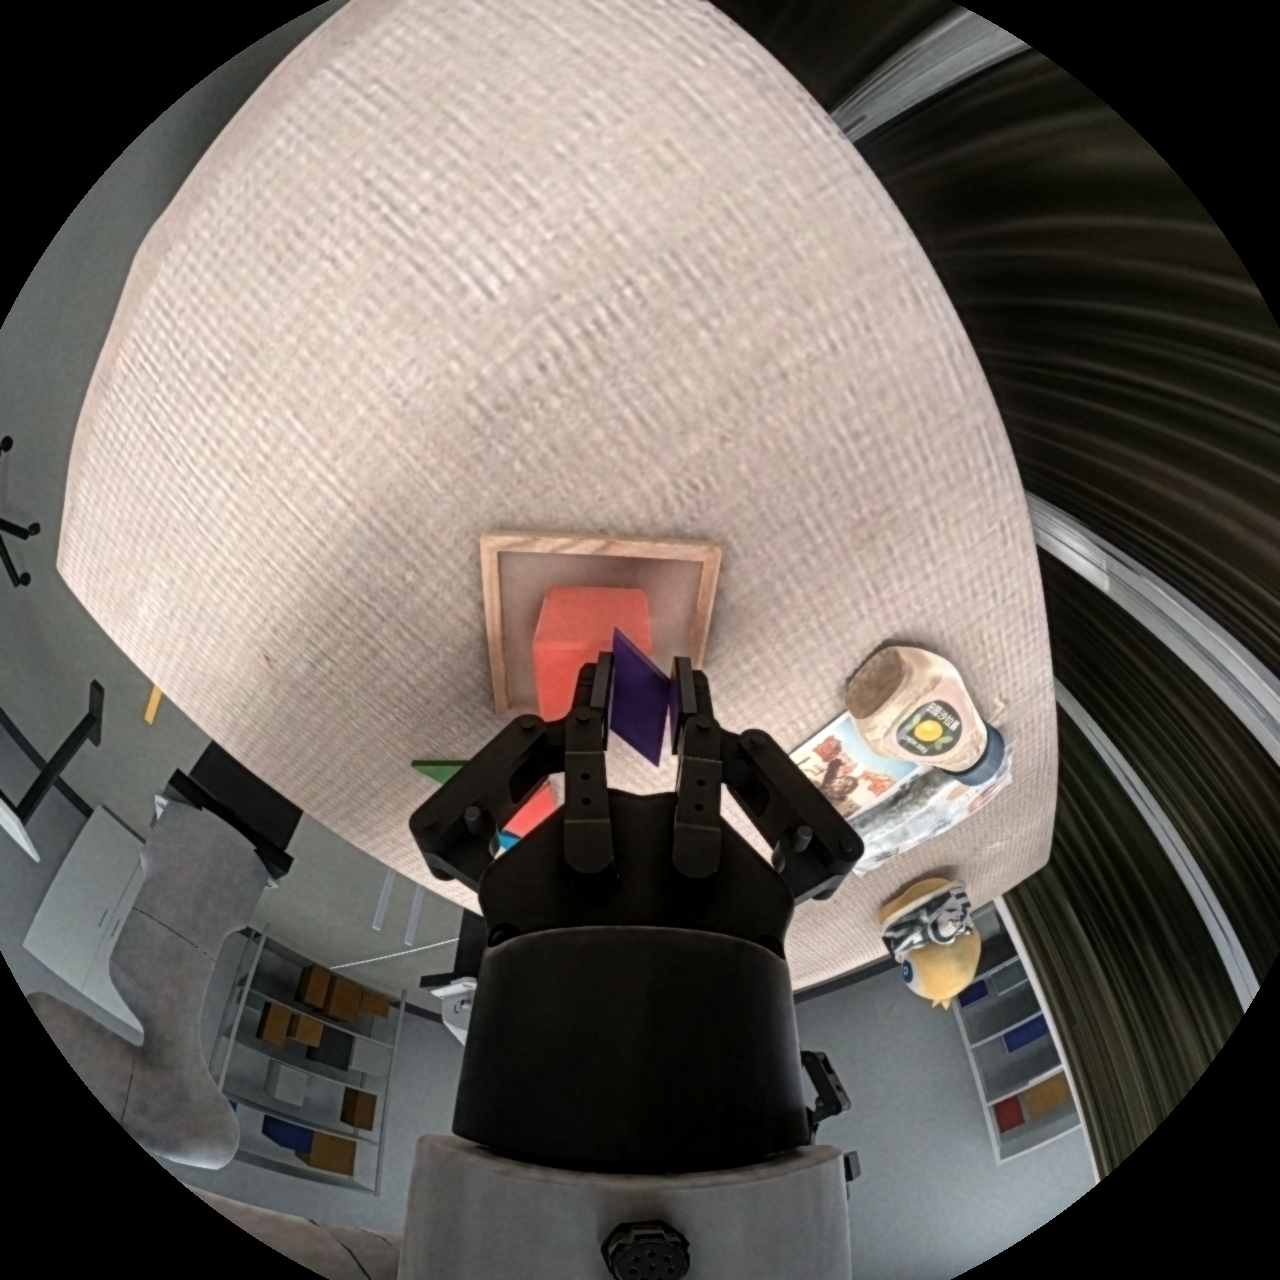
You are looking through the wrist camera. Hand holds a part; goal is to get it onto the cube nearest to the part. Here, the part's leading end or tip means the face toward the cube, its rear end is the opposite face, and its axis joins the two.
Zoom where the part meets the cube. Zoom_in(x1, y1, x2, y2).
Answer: zoom_in(450, 540, 820, 910)
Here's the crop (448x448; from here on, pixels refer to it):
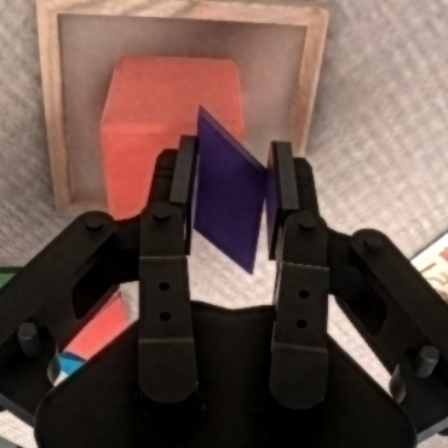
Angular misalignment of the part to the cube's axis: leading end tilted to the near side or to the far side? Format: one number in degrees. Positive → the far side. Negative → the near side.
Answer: 0
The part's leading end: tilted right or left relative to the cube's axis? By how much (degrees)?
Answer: right, 3°
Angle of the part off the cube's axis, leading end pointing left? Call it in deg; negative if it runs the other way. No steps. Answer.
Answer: -3
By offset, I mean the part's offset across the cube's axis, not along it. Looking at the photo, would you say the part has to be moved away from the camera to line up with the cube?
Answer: Yes
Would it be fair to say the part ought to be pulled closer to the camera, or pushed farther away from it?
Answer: pushed
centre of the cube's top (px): x=172, y=183
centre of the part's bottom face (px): x=228, y=194
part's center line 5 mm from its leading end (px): x=228, y=203
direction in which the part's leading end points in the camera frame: [0.01, -0.55, 0.83]
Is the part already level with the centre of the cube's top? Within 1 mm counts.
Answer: no
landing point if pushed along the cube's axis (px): x=227, y=175
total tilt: 3°
